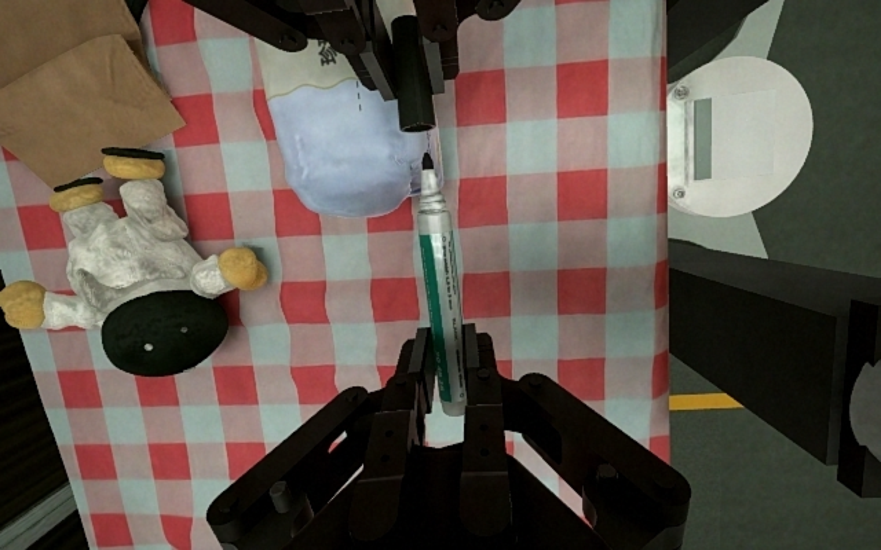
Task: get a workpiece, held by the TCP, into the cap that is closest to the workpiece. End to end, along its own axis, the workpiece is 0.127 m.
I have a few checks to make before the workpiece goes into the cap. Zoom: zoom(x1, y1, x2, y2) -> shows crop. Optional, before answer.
zoom(360, 100, 500, 240)
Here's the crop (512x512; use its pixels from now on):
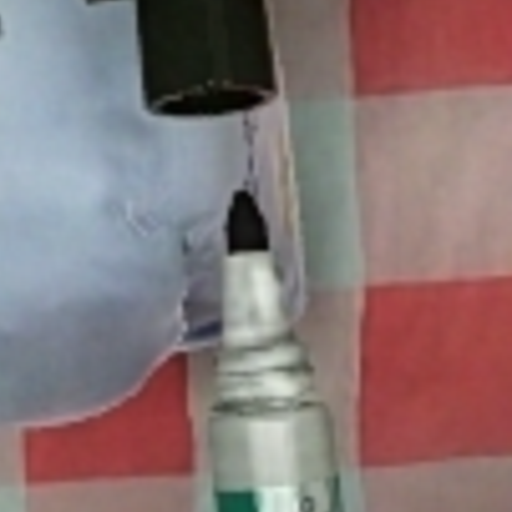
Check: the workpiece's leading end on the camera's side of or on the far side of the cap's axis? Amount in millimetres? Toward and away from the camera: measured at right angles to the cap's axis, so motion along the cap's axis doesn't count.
Hard to tell from this view: somewhere between 13 mm to the camera's side and 0 mm. I'd look again from closer, or from another side.
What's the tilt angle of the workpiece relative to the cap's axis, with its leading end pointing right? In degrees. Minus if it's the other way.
0
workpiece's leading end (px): (241, 190)
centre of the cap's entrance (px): (211, 103)
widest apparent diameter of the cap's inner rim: 105 px
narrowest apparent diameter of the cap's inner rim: 22 px
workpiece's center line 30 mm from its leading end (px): (271, 437)
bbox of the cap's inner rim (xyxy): [159, 90, 264, 115]
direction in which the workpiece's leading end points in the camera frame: [-0.12, -0.97, -0.21]
